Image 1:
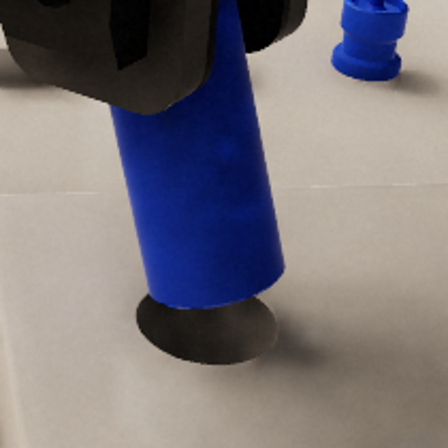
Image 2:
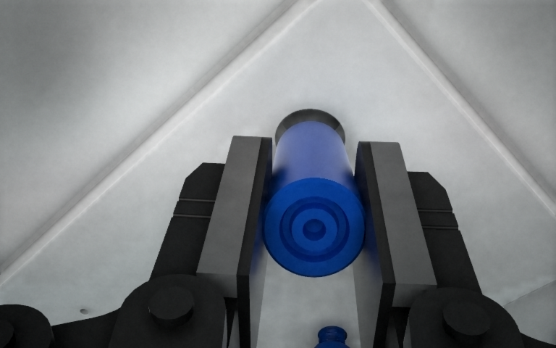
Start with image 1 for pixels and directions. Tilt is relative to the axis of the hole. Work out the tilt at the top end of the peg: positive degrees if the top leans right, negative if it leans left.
-18°

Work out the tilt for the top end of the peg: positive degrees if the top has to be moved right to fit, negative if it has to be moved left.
+18°

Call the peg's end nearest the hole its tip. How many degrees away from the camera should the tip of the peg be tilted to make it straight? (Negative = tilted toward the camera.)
10°

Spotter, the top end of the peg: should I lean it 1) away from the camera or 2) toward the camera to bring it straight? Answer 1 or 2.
2

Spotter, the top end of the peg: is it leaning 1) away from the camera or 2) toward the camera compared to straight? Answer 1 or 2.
1
